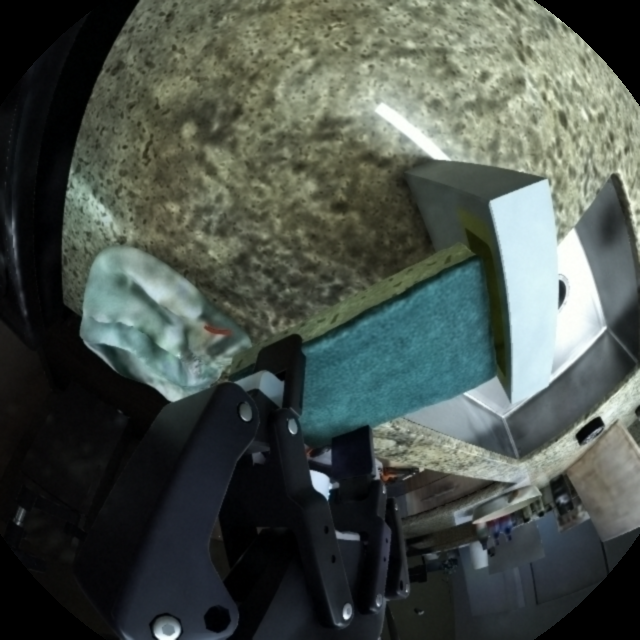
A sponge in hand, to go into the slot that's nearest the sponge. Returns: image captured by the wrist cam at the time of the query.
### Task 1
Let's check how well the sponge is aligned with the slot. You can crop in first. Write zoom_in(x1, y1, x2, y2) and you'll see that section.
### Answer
zoom_in(270, 140, 600, 470)
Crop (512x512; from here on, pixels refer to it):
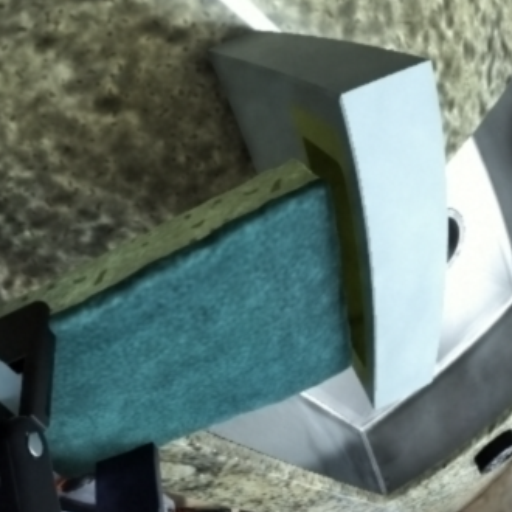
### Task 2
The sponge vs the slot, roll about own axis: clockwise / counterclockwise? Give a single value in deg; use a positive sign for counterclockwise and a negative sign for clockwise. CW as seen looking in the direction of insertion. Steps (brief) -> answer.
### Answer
Across its leading end, its midline runs from [311, 165] to [346, 345]
Matched to the slot, that would run from [310, 165] to [346, 345]
So it's rolled about 0°
=> 0
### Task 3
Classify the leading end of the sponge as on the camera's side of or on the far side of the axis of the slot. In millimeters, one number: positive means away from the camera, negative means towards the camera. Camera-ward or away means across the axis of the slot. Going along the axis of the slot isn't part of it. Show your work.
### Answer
Leading end at [335, 270], slot at [342, 264]
Gap along the axis ≈ 2.0 mm
Pushed straight in, it lands at [341, 267]
Its miss has a component of 2.9 px away from the camera
Scale that way ≈ 0.89 px/mm
Offset = 2.9 / 0.89 = 3.3 mm
=> 3.3
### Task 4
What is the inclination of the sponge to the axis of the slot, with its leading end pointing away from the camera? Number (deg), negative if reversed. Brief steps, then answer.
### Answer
If it were straight, the sponge would be seen about 75° from end-on
It's seen about 73° from end-on
Its rear end leans 75 - 73 = 2° towards the camera, so its leading end points away from the camera
=> 2
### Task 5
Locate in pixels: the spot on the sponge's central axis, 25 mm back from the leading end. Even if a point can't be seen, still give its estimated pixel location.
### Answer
[262, 307]
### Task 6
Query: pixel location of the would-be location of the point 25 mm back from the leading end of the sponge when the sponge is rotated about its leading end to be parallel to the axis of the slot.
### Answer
[260, 303]
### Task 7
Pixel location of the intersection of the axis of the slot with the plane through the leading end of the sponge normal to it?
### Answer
[336, 266]
